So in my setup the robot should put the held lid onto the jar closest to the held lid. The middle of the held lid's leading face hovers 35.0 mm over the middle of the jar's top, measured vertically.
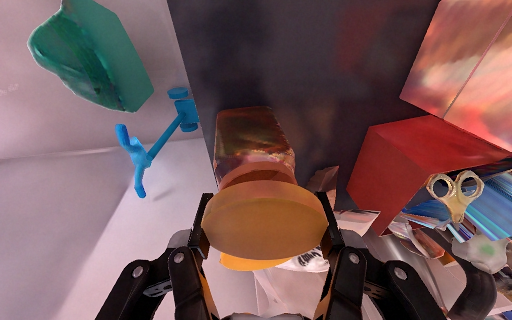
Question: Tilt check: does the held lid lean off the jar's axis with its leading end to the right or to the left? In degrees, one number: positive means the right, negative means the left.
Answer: +9
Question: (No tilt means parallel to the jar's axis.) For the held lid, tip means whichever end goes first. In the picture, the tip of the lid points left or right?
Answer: right
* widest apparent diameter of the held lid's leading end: 119 px
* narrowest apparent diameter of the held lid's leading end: 65 px
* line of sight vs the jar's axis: 54°
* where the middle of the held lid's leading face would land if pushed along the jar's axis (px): (256, 181)
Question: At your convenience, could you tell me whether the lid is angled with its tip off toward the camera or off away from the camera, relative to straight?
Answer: Away
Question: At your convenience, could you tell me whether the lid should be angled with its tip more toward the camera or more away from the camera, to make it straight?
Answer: Toward
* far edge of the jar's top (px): (263, 217)
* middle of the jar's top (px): (259, 197)
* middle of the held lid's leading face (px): (263, 220)
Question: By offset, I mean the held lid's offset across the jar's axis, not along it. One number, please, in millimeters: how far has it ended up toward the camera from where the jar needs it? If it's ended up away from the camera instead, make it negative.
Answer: +23 mm
